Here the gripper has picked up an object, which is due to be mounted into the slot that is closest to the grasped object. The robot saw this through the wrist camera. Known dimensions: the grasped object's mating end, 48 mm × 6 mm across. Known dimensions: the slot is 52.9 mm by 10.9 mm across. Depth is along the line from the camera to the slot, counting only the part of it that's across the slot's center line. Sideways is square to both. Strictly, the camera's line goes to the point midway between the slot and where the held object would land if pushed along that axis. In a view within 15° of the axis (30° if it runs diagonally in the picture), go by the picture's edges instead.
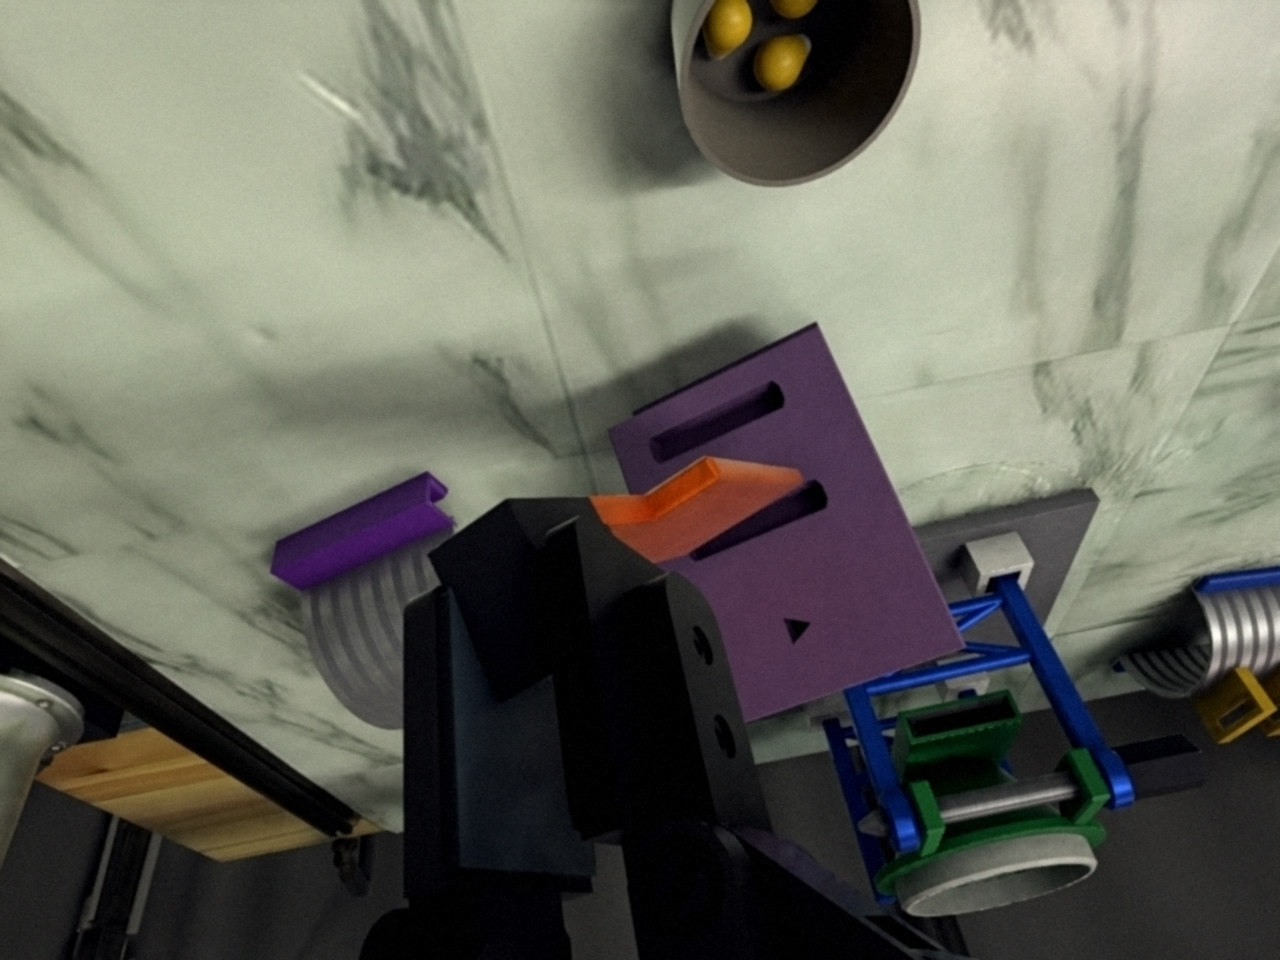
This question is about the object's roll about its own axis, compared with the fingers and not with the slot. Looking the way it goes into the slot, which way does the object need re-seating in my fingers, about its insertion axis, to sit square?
Clockwise
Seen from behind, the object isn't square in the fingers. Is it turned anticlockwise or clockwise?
anticlockwise
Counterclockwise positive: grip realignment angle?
-7°
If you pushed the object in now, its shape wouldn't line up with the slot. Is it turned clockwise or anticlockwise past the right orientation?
It's turned anticlockwise past it.
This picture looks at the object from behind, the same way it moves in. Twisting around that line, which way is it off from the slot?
Counterclockwise.
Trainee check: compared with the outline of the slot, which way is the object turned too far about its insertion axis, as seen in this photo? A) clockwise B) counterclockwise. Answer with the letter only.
B
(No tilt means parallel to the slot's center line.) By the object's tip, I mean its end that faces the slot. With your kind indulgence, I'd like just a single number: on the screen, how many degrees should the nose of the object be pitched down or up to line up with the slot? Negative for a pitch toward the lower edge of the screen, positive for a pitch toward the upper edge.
-8°
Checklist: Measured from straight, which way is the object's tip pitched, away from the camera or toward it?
The tip is pitched 5° away from the camera.
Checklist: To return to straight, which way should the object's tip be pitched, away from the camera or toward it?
The tip should be pitched 5° toward the camera.
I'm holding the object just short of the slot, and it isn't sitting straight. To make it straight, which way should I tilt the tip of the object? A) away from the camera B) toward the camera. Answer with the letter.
B
